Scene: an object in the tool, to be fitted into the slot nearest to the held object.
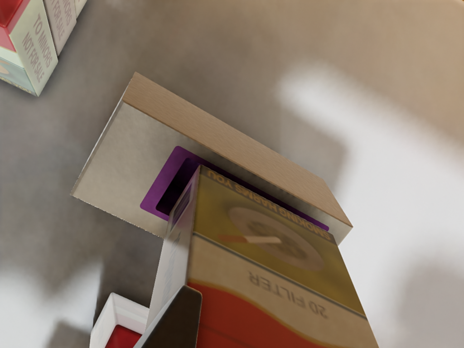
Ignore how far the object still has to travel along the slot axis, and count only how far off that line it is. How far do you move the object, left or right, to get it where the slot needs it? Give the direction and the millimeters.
4.9 mm left
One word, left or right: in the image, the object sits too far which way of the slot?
right
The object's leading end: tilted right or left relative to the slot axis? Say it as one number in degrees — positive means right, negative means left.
4
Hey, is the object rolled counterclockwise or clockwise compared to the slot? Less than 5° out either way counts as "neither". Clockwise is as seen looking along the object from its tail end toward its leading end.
neither
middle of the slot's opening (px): (237, 217)
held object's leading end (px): (252, 224)
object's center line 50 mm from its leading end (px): (263, 321)
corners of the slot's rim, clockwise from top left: (186, 156), (316, 226), (281, 271), (154, 208)
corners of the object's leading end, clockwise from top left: (200, 162), (334, 234), (299, 278), (168, 213)
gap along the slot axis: 0.70 cm
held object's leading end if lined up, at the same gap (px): (239, 227)
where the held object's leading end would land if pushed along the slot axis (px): (250, 214)
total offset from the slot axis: 0.49 cm
